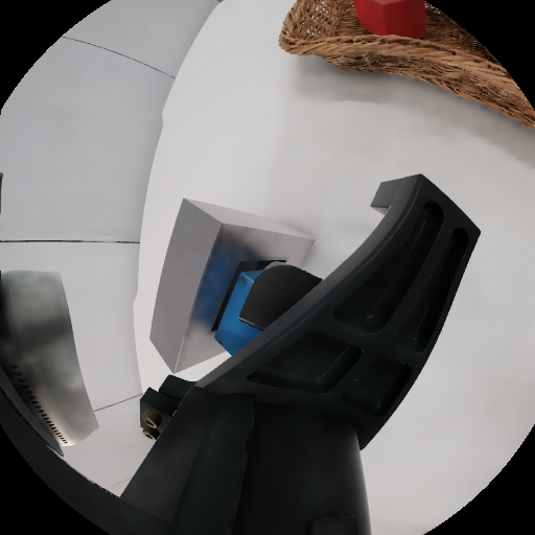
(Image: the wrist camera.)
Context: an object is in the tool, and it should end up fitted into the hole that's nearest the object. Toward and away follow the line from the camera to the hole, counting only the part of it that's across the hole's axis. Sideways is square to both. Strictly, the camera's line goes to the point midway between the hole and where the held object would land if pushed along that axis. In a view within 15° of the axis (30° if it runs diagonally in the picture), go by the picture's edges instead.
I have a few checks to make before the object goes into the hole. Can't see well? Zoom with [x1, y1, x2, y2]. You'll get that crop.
[190, 190, 340, 340]
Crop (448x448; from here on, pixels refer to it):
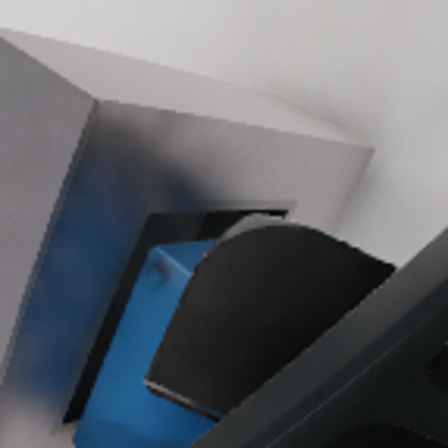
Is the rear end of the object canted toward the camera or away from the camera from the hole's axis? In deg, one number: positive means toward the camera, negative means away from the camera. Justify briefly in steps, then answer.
If it were straight, the object would be seen about 65° from end-on
It's seen about 65° from end-on
Its rear end leans 65 - 65 = 0°
So: 0
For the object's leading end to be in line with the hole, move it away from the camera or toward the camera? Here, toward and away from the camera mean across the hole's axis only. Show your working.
Leading end at [183, 331], hole at [182, 311]
Gap along the axis ≈ 1.5 mm
Pushed straight in, it lands at [178, 327]
Its miss has a component of 7.6 px away from the camera
Scale that way ≈ 1.96 px/mm
Offset = 7.6 / 1.96 = 3.9 mm
So: Toward
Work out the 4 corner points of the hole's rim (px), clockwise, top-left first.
[148, 213], [289, 208], [204, 374], [60, 426]
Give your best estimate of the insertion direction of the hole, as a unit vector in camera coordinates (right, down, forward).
[-0.73, -0.52, 0.45]
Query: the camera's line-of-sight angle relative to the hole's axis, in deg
64
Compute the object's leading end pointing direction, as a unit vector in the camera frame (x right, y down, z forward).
[-0.73, -0.51, 0.46]
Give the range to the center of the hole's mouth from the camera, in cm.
14.0 cm
